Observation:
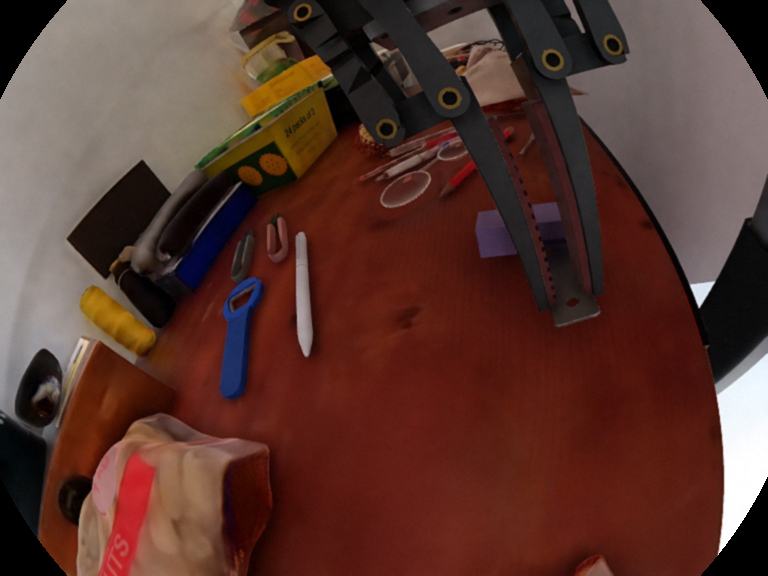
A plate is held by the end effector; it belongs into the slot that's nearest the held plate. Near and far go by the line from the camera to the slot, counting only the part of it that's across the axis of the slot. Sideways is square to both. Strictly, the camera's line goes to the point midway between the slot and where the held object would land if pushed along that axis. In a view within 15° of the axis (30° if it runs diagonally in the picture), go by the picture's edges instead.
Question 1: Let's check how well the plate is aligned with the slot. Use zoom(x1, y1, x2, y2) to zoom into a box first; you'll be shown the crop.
zoom(490, 230, 640, 380)
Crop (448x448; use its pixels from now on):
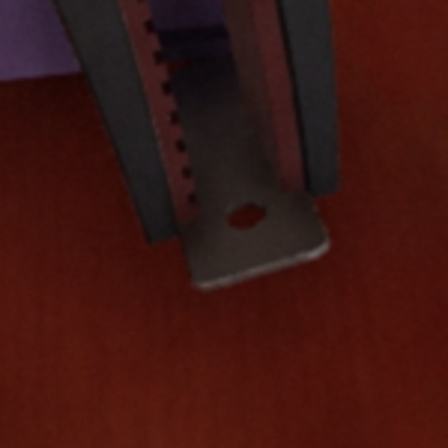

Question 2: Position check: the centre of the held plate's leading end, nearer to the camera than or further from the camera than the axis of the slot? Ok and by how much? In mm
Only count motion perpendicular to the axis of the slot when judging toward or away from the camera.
5.1 mm further

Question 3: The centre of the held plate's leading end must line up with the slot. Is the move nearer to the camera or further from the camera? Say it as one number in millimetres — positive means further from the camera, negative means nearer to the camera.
-5.1

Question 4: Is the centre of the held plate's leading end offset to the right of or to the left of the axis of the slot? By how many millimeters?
0.1 mm right

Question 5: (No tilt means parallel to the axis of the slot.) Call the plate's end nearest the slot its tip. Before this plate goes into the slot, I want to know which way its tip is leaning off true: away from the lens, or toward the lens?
Toward the lens

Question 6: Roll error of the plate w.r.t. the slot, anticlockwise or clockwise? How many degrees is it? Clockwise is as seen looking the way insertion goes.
12° anticlockwise

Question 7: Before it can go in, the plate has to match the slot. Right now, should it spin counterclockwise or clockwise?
clockwise

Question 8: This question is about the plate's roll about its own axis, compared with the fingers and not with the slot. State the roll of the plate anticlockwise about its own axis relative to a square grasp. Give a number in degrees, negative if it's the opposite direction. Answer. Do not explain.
2
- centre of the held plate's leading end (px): [185, 69]
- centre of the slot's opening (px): [174, 37]
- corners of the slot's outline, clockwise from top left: [115, 35], [230, 23], [231, 38], [117, 50]
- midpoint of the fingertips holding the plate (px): [222, 147]
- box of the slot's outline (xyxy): [115, 23, 231, 50]
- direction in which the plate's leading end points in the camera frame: [0.26, -0.58, 0.77]
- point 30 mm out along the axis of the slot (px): [205, 132]
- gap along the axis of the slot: 1.9 mm
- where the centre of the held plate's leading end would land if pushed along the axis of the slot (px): [184, 64]
